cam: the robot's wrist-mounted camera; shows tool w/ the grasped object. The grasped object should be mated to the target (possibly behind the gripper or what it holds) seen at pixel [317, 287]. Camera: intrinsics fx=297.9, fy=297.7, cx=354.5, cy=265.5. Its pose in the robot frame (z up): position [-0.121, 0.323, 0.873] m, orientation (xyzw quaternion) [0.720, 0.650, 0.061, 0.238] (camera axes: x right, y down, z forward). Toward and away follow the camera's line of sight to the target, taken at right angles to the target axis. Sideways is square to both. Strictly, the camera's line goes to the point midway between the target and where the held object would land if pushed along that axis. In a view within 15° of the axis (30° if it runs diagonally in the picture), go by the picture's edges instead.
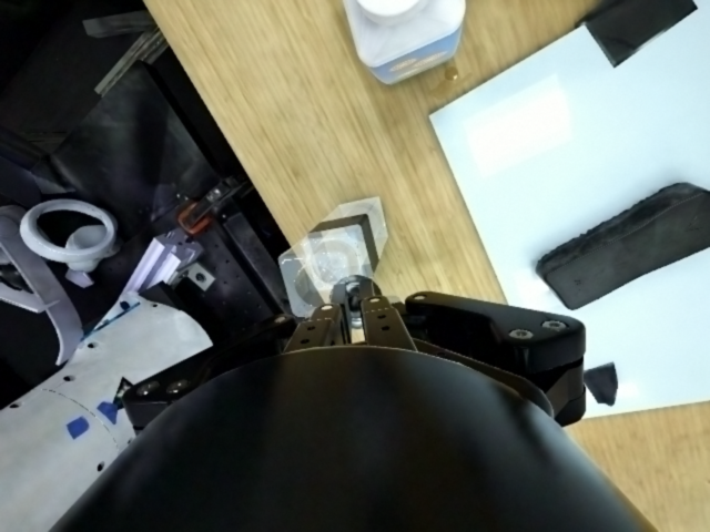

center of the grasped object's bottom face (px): (356, 302)
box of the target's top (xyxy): [275, 252, 357, 317]
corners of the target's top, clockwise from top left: (275, 256), (345, 252), (357, 317), (292, 317)
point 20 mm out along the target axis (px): (305, 304)
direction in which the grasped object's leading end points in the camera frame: [0.04, 0.03, 1.00]
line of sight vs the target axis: 35.7 degrees
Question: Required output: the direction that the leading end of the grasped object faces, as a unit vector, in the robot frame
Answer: [0.43, -0.23, -0.88]
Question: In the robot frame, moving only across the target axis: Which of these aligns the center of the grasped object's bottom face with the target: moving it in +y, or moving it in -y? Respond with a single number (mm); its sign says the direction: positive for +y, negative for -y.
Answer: -28.2
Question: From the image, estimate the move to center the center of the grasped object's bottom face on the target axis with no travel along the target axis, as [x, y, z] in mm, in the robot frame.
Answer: [-3.3, -28.2, 0.0]
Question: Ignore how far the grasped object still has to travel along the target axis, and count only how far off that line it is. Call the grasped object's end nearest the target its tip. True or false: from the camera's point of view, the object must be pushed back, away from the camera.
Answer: True
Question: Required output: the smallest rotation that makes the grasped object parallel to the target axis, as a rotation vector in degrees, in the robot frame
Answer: [14, 25, 0]
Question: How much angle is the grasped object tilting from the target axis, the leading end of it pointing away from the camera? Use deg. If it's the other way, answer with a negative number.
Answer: 28.7
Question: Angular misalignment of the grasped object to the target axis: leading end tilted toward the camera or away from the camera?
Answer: away
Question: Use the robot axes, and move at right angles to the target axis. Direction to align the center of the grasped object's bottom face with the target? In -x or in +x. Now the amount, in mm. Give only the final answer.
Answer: 3.3 mm -x
